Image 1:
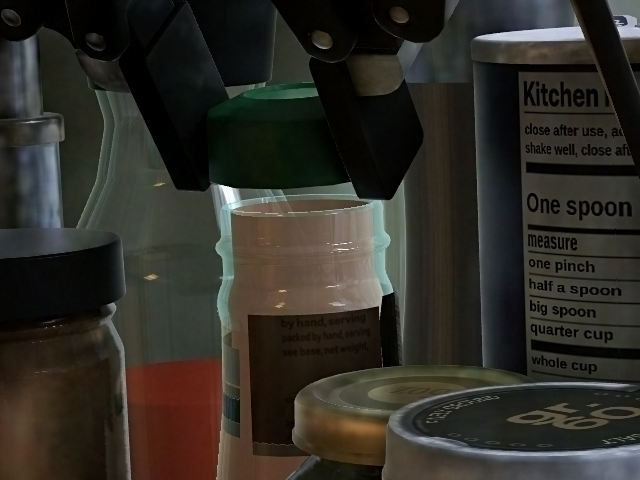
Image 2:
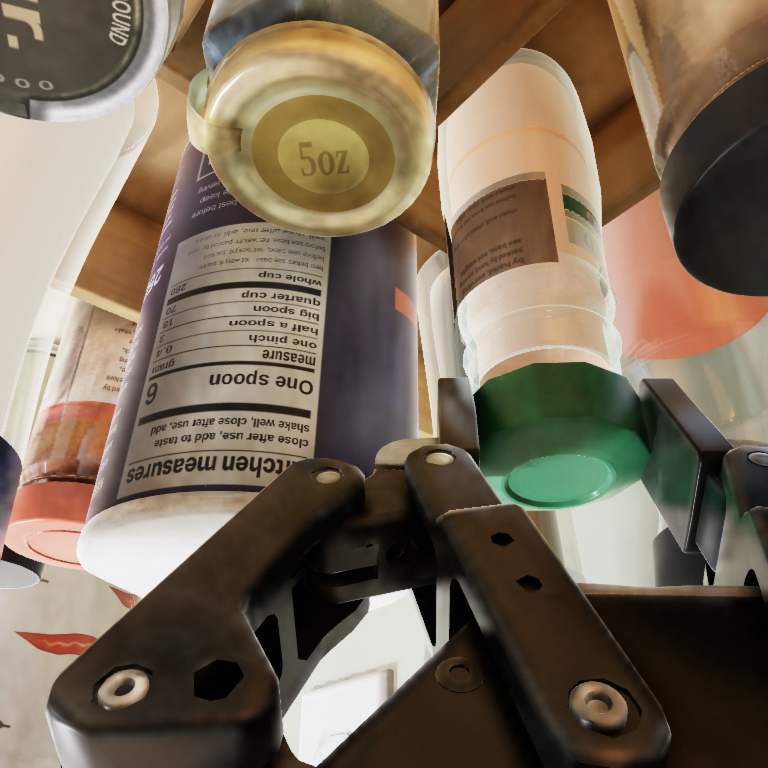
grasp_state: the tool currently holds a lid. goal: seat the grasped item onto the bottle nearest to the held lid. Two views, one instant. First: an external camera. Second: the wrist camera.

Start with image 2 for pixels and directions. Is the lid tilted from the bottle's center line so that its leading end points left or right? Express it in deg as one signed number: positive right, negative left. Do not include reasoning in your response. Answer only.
-0.6

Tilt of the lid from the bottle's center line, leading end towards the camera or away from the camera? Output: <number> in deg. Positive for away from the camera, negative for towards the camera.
4.6

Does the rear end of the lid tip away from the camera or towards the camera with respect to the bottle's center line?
towards

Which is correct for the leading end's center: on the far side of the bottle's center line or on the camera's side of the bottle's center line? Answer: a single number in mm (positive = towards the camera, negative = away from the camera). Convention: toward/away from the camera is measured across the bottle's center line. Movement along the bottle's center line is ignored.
-2.0

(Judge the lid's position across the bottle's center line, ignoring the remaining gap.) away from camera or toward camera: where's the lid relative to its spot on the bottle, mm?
away from camera, 2.0 mm
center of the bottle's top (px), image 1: [301, 203]
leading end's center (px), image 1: [303, 171]
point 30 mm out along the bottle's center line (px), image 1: [295, 62]
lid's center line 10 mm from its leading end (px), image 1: [299, 125]
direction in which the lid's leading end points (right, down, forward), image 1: [0.08, 0.98, 0.21]
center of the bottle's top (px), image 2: [545, 387]
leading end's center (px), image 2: [548, 416]
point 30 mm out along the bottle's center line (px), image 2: [560, 507]
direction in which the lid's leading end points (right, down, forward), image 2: [0.02, -0.79, 0.61]
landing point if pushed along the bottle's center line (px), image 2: [545, 392]
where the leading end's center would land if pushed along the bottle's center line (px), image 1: [304, 201]
